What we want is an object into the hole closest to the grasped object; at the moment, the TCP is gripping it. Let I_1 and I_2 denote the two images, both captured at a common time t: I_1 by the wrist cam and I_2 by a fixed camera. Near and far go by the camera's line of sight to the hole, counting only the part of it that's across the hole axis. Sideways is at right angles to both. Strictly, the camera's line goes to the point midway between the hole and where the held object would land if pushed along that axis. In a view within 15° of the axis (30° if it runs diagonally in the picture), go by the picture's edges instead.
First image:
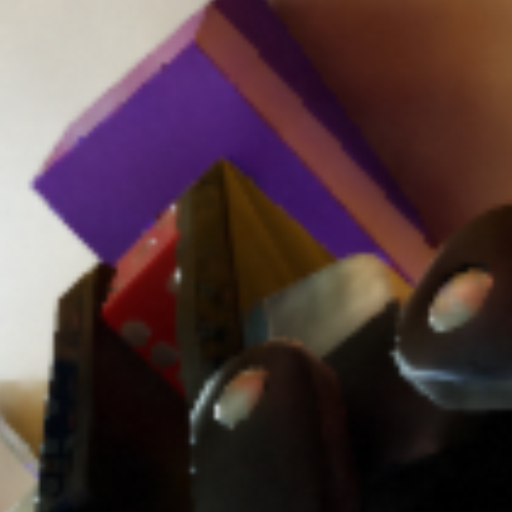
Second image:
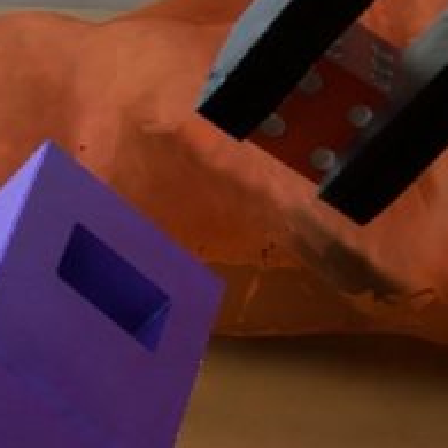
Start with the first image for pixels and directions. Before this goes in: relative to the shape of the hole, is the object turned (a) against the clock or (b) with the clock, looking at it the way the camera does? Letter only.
a

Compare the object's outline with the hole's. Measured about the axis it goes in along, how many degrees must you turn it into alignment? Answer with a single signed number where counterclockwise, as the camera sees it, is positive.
-7 degrees

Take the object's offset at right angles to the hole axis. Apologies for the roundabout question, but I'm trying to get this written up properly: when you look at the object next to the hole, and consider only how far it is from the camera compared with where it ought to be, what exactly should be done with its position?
Move it farther from the camera

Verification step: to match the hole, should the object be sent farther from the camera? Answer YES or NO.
YES

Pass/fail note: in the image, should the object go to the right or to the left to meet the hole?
To the right

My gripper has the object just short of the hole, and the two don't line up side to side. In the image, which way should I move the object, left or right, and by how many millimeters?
Right, 2 mm

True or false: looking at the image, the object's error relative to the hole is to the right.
False

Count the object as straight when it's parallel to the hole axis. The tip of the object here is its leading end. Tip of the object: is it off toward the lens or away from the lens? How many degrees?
Toward the lens, 4°
